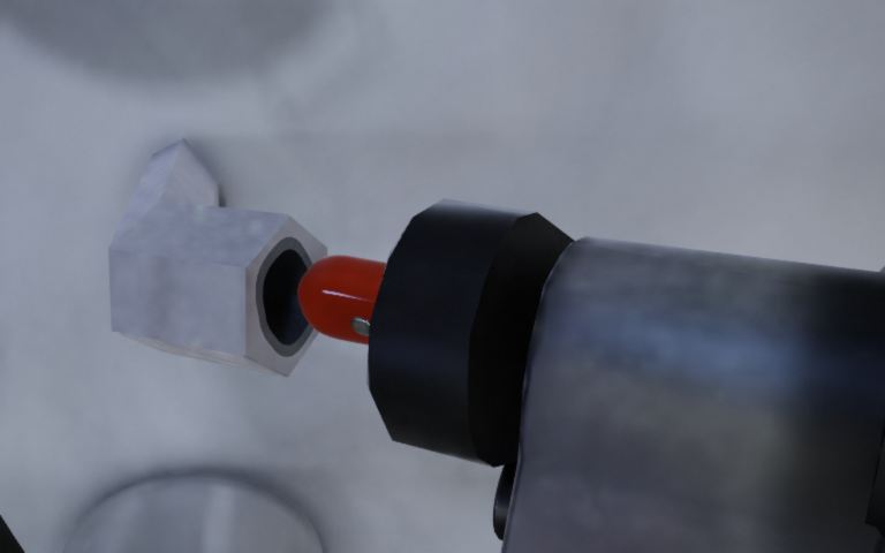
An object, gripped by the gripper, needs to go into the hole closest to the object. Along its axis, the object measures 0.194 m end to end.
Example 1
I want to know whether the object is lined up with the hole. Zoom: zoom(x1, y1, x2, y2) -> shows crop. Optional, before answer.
zoom(190, 180, 390, 380)
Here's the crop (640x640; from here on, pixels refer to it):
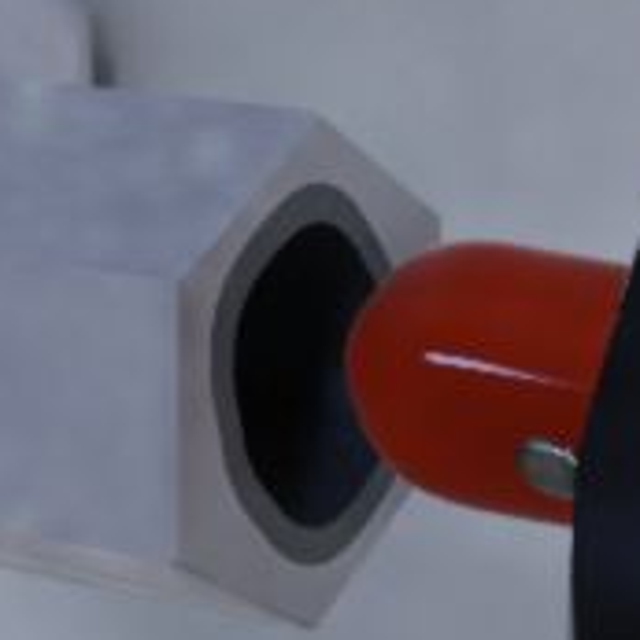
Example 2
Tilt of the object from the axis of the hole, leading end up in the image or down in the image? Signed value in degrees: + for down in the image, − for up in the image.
-1
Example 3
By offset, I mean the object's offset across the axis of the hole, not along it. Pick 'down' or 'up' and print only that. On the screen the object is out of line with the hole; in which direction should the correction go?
down
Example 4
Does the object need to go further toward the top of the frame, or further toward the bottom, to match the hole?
Further toward the bottom
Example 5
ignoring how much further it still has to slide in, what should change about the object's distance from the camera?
make it farther
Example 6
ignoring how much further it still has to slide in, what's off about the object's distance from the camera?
it's too close
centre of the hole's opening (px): (319, 377)
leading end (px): (364, 356)
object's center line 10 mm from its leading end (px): (503, 379)
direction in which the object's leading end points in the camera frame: [-0.92, -0.14, 0.37]
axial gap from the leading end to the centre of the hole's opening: 5.2 mm
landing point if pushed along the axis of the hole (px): (295, 345)
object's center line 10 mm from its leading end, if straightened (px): (502, 376)
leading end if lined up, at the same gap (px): (388, 387)
